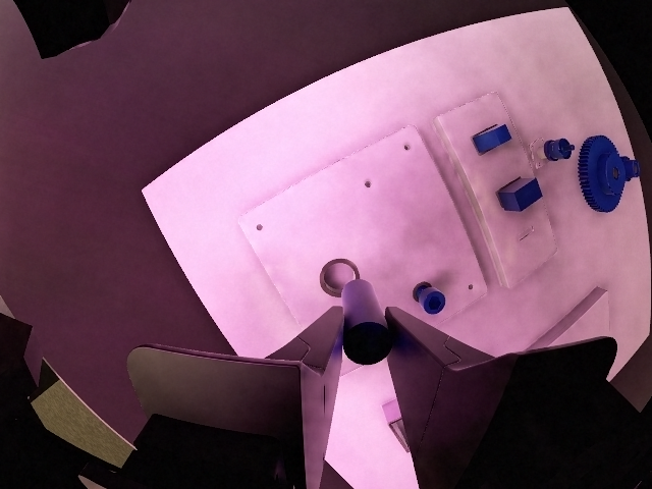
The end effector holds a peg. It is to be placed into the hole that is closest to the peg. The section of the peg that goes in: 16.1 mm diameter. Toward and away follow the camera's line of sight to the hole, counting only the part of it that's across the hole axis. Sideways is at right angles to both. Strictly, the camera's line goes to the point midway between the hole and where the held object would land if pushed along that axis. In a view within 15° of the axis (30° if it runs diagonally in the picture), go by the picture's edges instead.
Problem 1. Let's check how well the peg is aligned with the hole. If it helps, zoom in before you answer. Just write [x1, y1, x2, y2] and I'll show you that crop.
[290, 250, 420, 380]
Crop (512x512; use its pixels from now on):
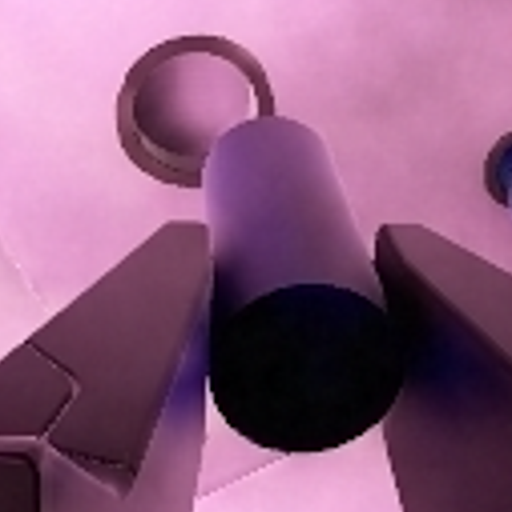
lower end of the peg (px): (269, 178)
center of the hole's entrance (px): (195, 113)
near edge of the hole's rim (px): (172, 56)
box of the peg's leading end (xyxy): [202, 114, 335, 239]
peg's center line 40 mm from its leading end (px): (299, 324)
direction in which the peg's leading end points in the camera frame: [0.04, -0.16, 0.99]
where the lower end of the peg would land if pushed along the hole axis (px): (247, 130)

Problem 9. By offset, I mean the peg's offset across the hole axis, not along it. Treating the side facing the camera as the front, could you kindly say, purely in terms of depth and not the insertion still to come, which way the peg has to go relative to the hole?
Toward the front

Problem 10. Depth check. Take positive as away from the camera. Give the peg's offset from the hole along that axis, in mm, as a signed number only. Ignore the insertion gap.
+5.0

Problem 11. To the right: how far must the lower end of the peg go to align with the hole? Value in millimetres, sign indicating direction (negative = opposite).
-5.7

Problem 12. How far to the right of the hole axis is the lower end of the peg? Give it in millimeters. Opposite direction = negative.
5.7
